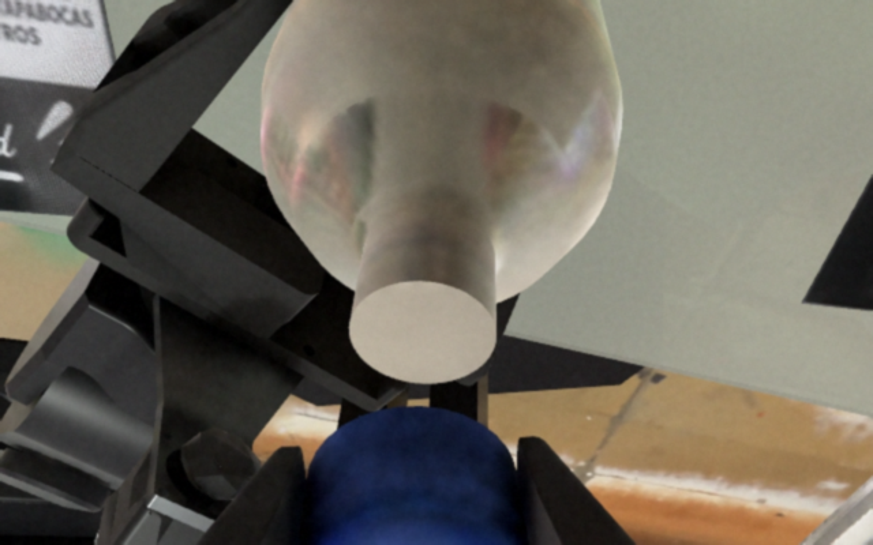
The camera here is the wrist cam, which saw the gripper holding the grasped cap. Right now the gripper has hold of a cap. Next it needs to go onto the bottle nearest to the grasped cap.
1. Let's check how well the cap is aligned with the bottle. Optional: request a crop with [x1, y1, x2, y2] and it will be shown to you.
[180, 145, 580, 545]
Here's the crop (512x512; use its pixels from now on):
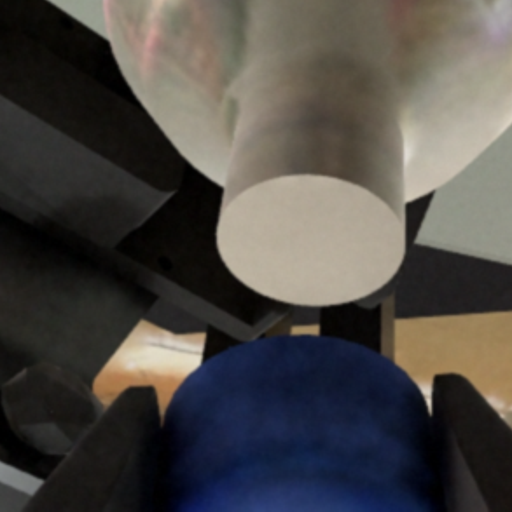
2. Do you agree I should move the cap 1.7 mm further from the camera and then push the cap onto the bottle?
No. Tilt the cap's rear end 4° to the left and 11° further from the camera, pivoting on its leading end. Then make that move, and push it straight on.
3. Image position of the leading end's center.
(297, 437)
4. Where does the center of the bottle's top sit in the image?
(310, 244)
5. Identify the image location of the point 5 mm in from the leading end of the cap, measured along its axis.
(298, 473)
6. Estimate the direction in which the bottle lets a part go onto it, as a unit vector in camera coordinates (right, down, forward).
[0.05, -0.67, 0.74]
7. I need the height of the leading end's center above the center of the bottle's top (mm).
29.6
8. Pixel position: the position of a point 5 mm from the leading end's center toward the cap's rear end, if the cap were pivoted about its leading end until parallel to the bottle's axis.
(293, 479)
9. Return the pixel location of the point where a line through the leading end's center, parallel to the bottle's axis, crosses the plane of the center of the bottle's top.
(314, 235)
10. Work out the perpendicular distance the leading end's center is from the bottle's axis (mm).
1.8
